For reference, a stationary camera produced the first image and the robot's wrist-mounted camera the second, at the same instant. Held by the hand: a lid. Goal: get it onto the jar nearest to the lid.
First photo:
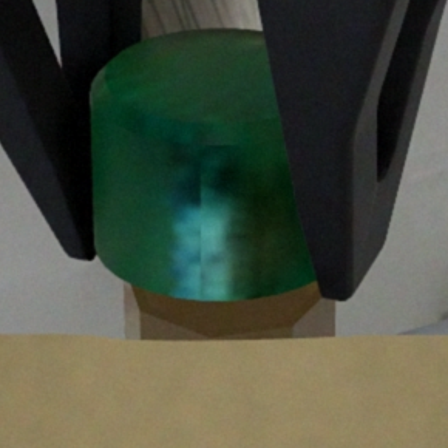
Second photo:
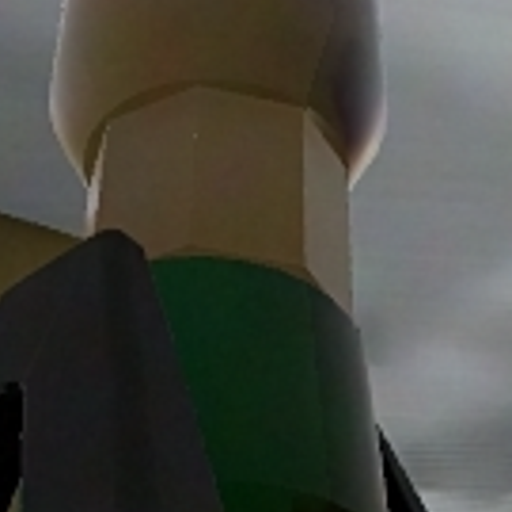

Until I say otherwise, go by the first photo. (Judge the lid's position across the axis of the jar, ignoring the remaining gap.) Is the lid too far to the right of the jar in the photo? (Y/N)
N
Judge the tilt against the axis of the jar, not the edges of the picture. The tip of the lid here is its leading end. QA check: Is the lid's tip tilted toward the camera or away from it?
The tip is tilted 9.0° toward the camera.
